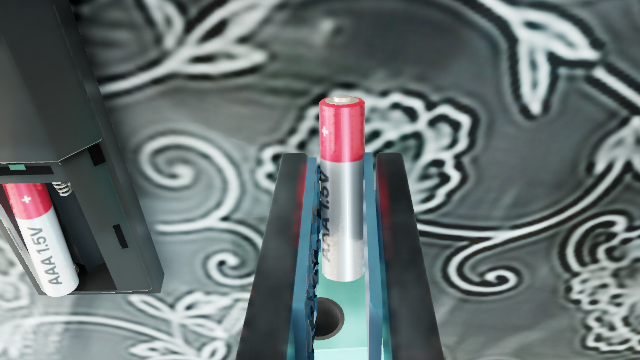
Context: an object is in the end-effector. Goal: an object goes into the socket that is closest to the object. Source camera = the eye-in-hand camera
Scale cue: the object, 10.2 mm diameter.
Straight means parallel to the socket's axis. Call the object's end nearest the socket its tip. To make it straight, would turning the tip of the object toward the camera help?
No
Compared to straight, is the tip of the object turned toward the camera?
Yes
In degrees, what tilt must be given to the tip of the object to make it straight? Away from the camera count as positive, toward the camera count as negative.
+25°
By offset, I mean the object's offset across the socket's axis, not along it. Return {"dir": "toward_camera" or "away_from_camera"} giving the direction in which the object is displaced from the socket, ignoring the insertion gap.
{"dir": "toward_camera"}
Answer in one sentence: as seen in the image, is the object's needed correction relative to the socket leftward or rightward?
Its needed correction is leftward.
